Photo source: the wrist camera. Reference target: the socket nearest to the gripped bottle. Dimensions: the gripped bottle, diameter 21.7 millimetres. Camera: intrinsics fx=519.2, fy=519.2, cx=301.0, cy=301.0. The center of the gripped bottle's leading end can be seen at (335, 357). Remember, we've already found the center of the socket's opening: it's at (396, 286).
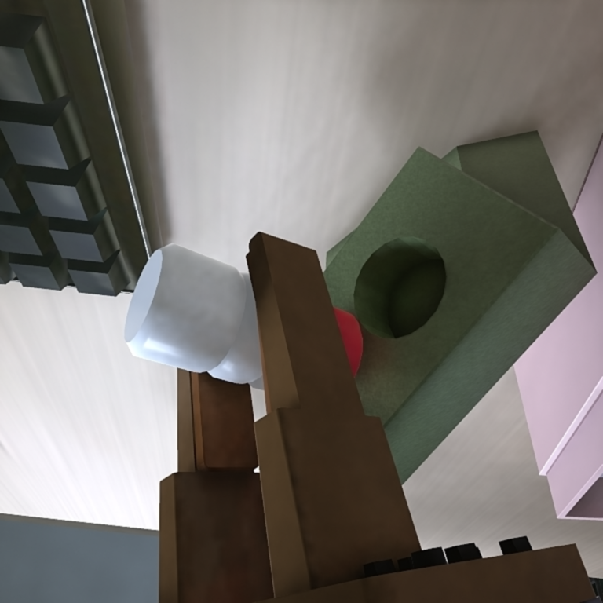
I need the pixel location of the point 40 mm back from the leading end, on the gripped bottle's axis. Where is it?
(163, 302)
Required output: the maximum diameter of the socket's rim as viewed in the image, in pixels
107 px
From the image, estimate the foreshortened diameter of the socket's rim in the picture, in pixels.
85 px
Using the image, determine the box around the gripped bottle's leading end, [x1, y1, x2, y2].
[308, 313, 365, 404]
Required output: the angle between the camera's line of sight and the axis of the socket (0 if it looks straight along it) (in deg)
38 degrees
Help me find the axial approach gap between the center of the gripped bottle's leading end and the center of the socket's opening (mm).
4.0 mm
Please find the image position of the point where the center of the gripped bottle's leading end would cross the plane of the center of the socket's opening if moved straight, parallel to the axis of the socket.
(346, 361)
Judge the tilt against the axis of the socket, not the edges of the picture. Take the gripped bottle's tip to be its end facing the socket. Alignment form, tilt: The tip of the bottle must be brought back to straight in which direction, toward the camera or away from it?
The tip must be brought back 16° away from the camera.
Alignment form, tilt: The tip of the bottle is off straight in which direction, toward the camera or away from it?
The tip is off straight by 16° toward the camera.
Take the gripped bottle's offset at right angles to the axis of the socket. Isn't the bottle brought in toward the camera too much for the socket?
No
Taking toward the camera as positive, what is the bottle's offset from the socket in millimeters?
-4.5 mm
